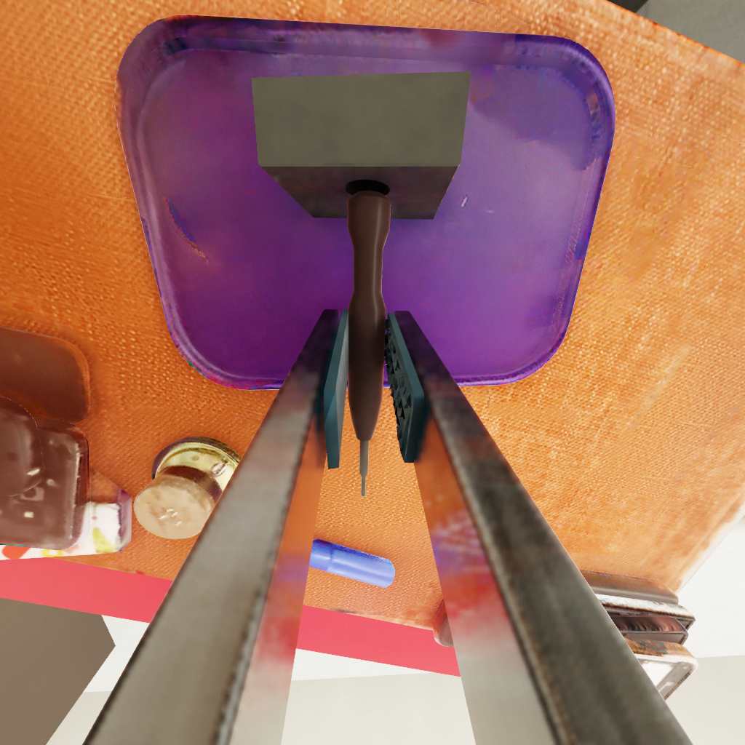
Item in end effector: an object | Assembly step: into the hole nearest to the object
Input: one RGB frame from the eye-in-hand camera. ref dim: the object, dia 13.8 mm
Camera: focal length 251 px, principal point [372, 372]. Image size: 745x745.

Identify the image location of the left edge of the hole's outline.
[344, 188]
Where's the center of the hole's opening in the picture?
[367, 189]
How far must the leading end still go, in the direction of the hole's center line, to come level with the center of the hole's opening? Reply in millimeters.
2.6 mm
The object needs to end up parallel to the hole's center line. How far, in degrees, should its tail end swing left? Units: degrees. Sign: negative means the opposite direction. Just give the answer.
0.5
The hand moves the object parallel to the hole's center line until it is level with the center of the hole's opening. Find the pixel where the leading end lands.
[369, 187]
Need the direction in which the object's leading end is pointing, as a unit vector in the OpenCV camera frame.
[0.03, -0.96, -0.29]
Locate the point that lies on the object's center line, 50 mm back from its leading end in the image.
[366, 350]
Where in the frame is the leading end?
[369, 196]
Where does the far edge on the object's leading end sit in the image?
[369, 203]
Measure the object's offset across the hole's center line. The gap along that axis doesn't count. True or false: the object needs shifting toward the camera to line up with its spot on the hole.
False
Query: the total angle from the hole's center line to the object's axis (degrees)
0.6 degrees
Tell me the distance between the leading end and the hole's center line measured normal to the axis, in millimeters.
1.9 mm
